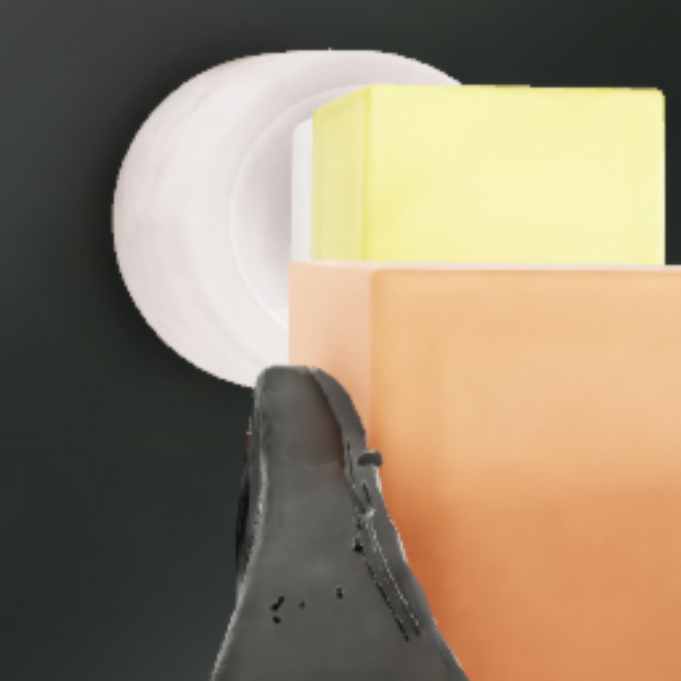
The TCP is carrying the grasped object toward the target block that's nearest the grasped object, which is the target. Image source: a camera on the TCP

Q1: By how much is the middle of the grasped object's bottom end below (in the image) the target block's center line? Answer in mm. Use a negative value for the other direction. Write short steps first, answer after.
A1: Leading end at [457, 432], target block at [514, 234]
Gap along the axis ≈ 17.1 mm
Pushed straight on, it lands at [413, 409]
Its miss has a component of 193.3 px toward the bottom of the picture
Scale that way ≈ 8.64 px/mm
Offset = 193.3 / 8.64 = 22.4 mm
Answer: 22.4
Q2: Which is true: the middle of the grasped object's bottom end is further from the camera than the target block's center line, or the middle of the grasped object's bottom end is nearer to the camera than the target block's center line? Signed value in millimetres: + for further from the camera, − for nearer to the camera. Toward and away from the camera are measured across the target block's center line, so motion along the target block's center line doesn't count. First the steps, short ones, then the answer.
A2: Leading end at [457, 432], target block at [514, 234]
Gap along the axis ≈ 17.1 mm
Pushed straight on, it lands at [413, 409]
Its miss has a component of 57.8 px nearer to the camera
Scale that way ≈ 8.81 px/mm
Offset = 57.8 / 8.81 = 6.6 mm
Answer: -6.6
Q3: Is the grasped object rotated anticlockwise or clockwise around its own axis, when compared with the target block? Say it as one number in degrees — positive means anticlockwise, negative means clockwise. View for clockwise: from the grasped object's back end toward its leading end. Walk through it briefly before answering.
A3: Across its leading end, its midline runs from [456, 261] to [459, 605]
Matched to the target block, that would run from [458, 261] to [457, 605]
So it's rolled about 1° anticlockwise
Answer: 1
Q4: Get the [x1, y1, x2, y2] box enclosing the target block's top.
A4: [359, 81, 668, 390]
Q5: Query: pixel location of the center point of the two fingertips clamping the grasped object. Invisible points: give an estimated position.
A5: [515, 449]
